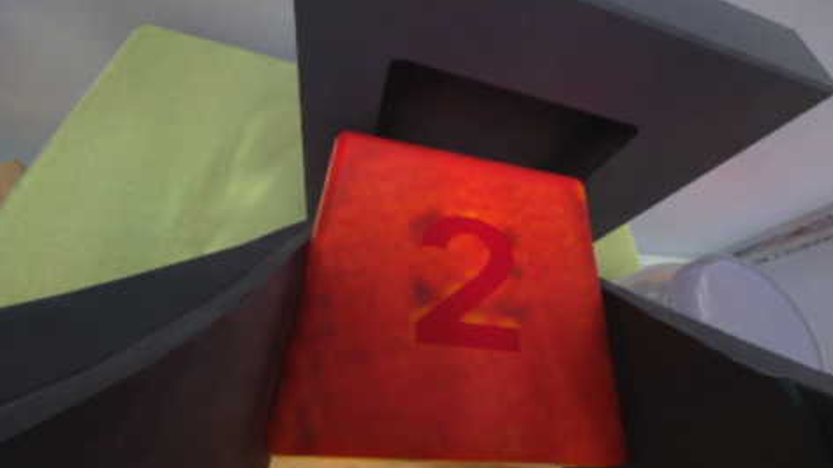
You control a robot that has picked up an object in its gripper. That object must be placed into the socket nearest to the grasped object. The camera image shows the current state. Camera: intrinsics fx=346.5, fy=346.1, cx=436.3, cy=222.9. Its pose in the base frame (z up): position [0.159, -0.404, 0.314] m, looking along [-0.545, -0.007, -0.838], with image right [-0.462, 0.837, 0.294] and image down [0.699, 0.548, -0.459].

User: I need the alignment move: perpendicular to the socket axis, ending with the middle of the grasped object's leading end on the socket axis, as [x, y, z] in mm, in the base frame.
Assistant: [-3.7, 7.3, 11.0]
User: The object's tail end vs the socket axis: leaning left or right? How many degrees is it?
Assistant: Left, 1 degree
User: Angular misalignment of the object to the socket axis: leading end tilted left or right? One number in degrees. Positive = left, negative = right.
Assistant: -1
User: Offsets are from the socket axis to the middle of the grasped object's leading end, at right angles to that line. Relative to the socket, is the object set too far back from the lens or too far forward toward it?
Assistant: Too far back from the lens, 8 mm.
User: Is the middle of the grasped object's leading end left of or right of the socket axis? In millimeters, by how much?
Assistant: Left, 11 mm
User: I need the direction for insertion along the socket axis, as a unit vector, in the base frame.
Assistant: [-0.89, -0.45, 0.00]
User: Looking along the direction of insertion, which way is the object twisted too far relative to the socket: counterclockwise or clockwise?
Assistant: counterclockwise
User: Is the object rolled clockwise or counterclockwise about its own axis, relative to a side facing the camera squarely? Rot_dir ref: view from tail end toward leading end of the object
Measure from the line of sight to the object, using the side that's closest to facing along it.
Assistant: Clockwise
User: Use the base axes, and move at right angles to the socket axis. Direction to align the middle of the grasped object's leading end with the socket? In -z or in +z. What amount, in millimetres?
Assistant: +z, 11 mm
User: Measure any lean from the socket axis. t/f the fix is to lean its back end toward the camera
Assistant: true
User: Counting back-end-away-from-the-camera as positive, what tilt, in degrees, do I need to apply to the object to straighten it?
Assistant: -2 degrees
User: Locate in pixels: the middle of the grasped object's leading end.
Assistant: (438, 211)
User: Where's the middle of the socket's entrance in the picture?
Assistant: (475, 176)
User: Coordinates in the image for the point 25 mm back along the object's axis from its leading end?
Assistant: (433, 289)
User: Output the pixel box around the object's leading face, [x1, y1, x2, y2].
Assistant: [339, 125, 583, 258]
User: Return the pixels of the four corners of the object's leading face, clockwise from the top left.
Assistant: (339, 125), (583, 176), (492, 258), (339, 235)
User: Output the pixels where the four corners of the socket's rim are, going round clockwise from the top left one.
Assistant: (390, 55), (644, 128), (519, 237), (359, 209)
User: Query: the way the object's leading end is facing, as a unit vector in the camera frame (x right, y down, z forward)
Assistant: [0.06, -0.89, 0.46]
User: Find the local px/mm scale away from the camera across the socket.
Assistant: 2.0
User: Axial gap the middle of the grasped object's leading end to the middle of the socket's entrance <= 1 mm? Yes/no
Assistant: No
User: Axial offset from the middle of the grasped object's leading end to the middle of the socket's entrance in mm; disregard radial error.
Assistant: 8 mm
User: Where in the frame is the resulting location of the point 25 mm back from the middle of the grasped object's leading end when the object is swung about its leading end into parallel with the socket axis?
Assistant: (435, 288)
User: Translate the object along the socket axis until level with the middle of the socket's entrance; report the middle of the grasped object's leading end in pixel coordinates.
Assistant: (439, 190)
